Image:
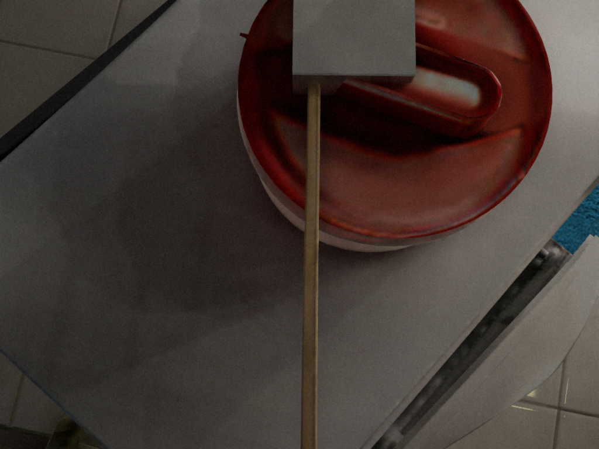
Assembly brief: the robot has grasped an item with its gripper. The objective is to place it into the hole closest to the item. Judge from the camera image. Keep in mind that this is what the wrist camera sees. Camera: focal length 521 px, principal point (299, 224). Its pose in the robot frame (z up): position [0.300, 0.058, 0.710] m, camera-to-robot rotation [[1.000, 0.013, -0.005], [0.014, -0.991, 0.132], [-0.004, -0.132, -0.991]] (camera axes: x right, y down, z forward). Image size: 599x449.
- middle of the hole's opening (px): (312, 89)
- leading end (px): (313, 86)
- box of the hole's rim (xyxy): [305, 87, 320, 92]
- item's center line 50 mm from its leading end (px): (312, 218)
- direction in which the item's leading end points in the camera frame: [0.02, -0.96, 0.26]
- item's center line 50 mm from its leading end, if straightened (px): (312, 222)
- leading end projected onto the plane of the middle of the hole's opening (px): (314, 83)
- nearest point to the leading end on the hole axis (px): (312, 93)
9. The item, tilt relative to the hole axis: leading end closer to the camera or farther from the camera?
farther
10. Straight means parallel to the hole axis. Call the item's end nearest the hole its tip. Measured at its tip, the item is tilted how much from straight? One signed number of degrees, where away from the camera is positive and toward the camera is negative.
+8°
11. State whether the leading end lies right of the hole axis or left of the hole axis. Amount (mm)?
right, 0.4 mm
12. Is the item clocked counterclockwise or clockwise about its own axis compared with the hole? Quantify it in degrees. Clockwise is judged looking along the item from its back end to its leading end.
Can't tell exactly from this view: somewhere between 22 deg clockwise and 15 deg counterclockwise. A closer look or another angle would help.
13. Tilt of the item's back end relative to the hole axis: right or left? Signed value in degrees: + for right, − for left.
0
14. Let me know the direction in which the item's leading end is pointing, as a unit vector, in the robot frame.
[0.00, 0.99, -0.13]
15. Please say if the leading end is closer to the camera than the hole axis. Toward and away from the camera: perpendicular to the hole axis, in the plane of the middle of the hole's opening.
yes
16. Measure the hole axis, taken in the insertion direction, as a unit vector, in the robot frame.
[0.00, 1.00, 0.00]
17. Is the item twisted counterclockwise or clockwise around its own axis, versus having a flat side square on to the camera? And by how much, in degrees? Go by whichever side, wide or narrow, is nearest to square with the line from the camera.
Hard to tell from this view: somewhere between 8 deg clockwise and 30 deg counterclockwise. A closer look or another angle would help.
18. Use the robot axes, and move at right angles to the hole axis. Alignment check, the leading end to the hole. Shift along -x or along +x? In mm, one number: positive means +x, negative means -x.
-0.2
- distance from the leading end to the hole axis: 6.3 mm
